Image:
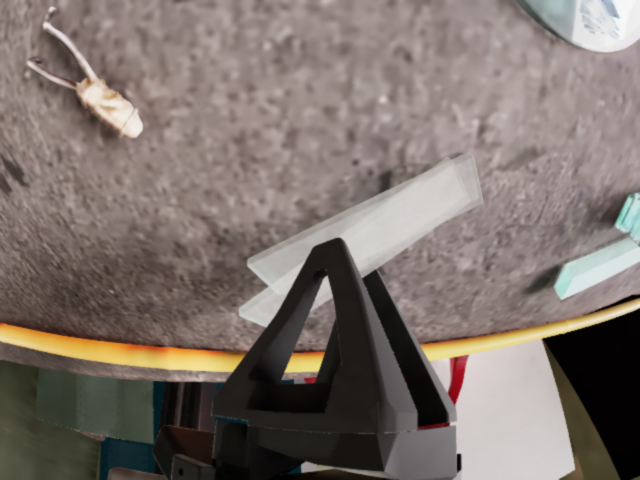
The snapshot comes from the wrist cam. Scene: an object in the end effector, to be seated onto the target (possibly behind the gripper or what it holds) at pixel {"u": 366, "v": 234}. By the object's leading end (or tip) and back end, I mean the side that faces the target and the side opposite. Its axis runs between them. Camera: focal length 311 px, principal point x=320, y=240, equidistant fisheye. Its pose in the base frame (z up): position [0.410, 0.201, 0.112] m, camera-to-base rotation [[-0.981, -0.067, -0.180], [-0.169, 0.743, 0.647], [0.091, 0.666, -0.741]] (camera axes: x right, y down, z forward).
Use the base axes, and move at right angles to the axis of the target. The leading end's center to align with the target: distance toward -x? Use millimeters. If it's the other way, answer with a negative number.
+8.3
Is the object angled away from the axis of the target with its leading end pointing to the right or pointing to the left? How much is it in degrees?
8° left
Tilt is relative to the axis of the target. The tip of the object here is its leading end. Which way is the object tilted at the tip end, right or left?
Left
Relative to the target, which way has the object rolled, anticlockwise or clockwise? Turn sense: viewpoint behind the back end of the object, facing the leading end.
anticlockwise
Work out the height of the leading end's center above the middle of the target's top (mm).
7.8
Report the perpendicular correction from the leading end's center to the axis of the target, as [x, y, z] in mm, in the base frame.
[-8.3, -6.1, 0.0]
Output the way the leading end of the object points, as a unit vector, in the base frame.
[0.15, 0.00, -0.99]
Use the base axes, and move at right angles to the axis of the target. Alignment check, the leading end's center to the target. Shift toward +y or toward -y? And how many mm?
6.1 mm -y
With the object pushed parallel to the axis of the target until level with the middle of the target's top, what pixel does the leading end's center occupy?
x=346, y=243
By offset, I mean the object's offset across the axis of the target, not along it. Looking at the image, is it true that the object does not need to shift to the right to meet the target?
No
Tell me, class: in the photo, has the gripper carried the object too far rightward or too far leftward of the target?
It has carried it too far leftward.
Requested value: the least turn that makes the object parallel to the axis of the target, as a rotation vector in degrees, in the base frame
[0, 9, 0]
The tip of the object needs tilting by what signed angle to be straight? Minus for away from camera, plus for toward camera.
-4°
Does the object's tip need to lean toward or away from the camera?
It needs to lean away from the camera.
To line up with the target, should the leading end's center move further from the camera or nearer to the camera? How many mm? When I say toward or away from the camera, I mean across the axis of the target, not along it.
1.9 mm nearer
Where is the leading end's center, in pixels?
x=349, y=254
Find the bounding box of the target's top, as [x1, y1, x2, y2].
[245, 155, 484, 296]
